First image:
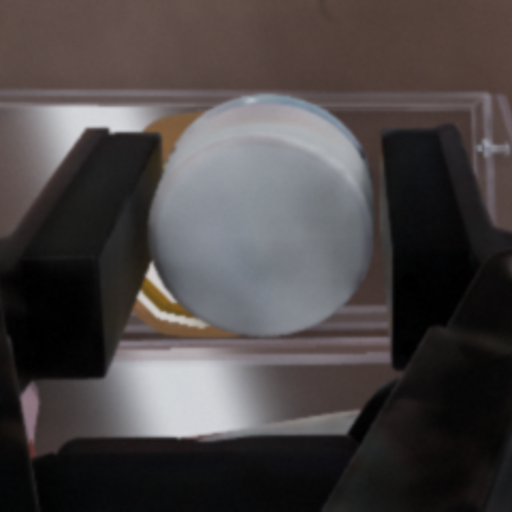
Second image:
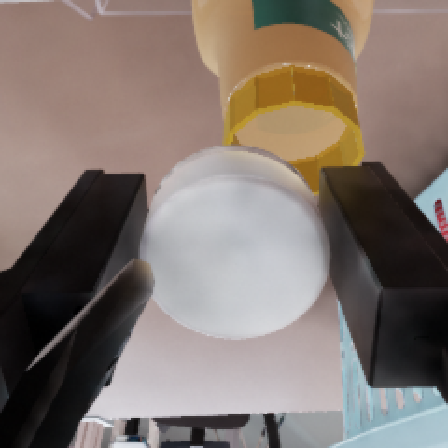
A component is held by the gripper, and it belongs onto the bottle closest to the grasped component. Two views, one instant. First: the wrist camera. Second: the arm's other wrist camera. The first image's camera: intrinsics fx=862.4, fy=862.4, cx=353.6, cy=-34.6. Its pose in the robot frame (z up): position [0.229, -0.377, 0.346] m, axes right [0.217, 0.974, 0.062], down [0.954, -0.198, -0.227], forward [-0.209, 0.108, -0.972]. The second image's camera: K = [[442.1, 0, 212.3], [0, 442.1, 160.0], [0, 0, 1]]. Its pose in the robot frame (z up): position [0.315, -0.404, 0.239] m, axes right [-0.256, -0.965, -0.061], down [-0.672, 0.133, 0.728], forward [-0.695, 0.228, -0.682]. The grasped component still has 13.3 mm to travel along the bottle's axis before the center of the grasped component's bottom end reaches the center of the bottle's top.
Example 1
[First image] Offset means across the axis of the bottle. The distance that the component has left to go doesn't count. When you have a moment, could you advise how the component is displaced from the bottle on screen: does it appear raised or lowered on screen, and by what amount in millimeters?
Raised, 9.3 mm
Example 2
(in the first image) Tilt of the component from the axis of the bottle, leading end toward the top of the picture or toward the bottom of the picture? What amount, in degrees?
up, 26°
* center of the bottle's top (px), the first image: x=201, y=238
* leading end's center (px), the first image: x=268, y=191
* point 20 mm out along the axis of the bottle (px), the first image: x=188, y=247
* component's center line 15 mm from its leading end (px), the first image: x=261, y=234
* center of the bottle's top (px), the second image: x=292, y=155
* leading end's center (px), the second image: x=233, y=223
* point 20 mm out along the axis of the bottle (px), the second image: x=298, y=225
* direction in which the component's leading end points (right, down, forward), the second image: [0.03, -0.35, 0.94]
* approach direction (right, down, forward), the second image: [0.06, -0.73, 0.68]
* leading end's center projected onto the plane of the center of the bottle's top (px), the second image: x=234, y=180
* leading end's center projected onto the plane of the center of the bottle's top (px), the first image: x=271, y=190
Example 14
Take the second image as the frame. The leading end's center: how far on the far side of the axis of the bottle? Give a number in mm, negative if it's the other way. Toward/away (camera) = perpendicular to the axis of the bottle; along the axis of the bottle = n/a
8.5
